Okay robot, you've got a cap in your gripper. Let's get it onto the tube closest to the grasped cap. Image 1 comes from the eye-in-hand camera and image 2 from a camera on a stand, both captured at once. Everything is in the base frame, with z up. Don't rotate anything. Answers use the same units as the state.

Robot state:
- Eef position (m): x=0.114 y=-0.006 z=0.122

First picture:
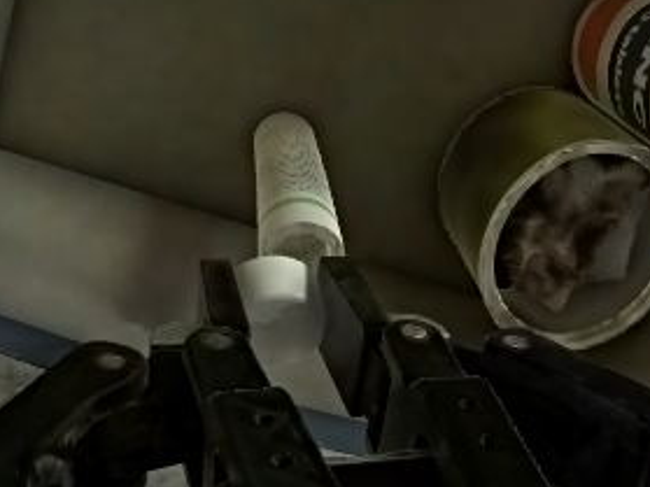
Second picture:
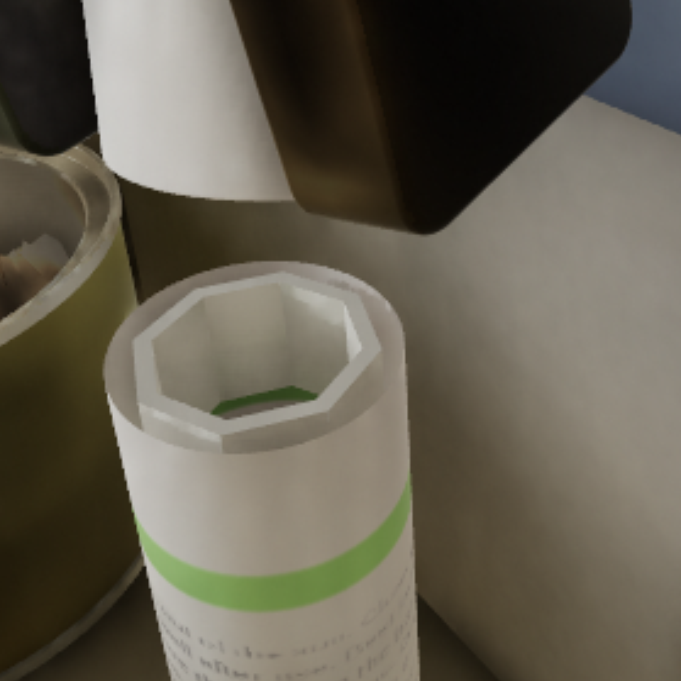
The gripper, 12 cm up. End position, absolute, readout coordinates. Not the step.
x=0.114 y=-0.006 z=0.242
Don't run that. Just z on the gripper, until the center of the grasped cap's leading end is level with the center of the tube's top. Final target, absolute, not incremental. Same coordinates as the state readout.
x=0.114 y=-0.006 z=0.100
